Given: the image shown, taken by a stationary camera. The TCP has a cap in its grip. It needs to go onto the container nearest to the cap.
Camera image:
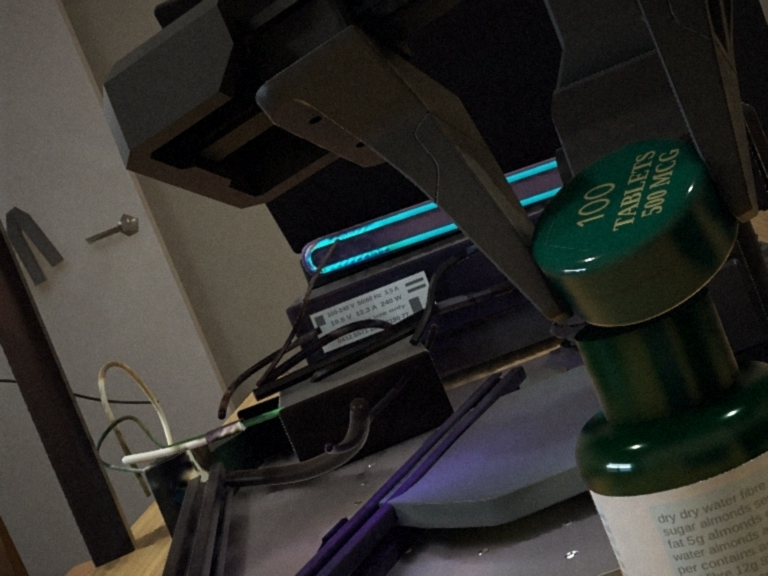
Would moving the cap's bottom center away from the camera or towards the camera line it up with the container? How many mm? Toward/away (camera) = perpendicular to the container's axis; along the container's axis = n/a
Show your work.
Bottom at (652, 259), container at (640, 313)
Gap along the axis ≈ 11.7 mm
Pushed straight on, it lands at (672, 311)
Its miss has a component of 8.5 px towards the camera
Scale that way ≈ 0.89 px/mm
Offset = 8.5 / 0.89 = 9.6 mm
=> 9.6 mm away

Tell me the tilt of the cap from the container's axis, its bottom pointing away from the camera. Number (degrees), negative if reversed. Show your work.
If it were straight, the cap would be seen about 81° from end-on
It's seen about 58° from end-on
Its top leans 81 - 58 = 23° towards the camera, so its bottom points away from the camera
=> +23

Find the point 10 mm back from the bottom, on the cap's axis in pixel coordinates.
(629, 226)

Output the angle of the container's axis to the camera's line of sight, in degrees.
79

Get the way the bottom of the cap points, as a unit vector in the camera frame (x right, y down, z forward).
[0.57, 0.69, 0.44]

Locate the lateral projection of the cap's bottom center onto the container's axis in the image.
(621, 264)
